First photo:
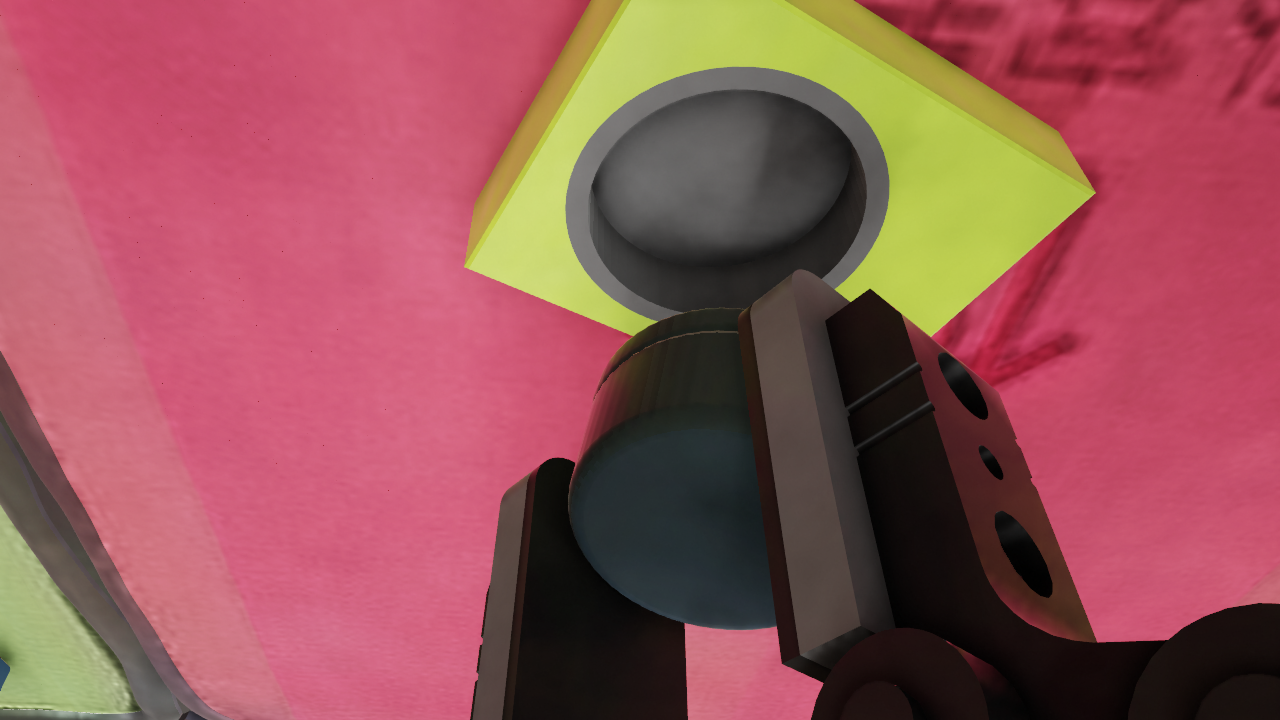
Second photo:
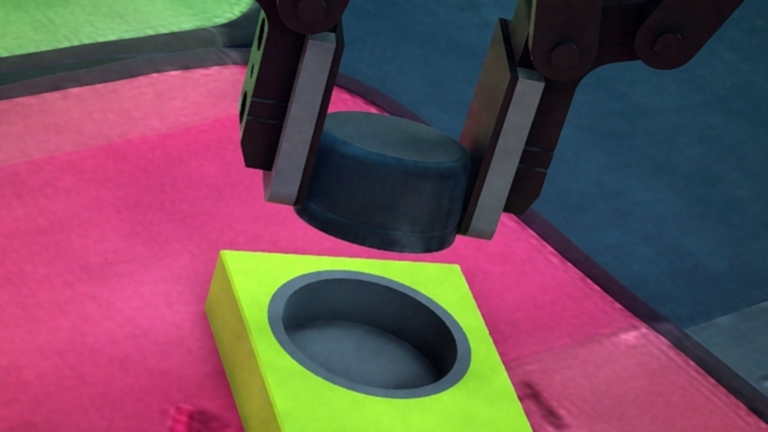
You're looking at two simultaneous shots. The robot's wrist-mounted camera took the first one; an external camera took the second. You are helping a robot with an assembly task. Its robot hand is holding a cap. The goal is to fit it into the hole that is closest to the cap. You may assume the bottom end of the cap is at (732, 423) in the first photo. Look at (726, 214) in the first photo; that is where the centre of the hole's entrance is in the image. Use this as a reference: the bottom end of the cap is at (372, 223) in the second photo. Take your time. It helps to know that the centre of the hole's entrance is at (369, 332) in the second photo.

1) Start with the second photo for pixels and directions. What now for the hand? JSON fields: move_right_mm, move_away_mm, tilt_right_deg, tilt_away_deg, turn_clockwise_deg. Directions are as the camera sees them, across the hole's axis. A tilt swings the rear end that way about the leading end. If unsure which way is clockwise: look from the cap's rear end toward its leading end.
{"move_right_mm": 5.6, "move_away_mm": 5.8, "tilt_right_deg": 3, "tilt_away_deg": -14, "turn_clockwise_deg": 0}
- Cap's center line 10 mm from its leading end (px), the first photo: (723, 483)
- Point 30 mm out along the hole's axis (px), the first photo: (751, 388)
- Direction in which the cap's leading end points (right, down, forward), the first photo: [0.17, -0.58, 0.79]
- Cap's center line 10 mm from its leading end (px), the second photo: (384, 174)
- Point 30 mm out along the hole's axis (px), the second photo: (408, 208)
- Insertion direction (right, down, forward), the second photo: [-0.25, 0.81, 0.53]
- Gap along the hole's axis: 28 mm
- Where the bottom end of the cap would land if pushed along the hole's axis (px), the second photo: (337, 340)
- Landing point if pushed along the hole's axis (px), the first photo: (713, 263)

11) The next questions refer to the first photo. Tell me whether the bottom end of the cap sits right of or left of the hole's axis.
Left

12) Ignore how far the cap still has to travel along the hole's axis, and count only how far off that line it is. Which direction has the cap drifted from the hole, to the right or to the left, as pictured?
It has drifted to the left.
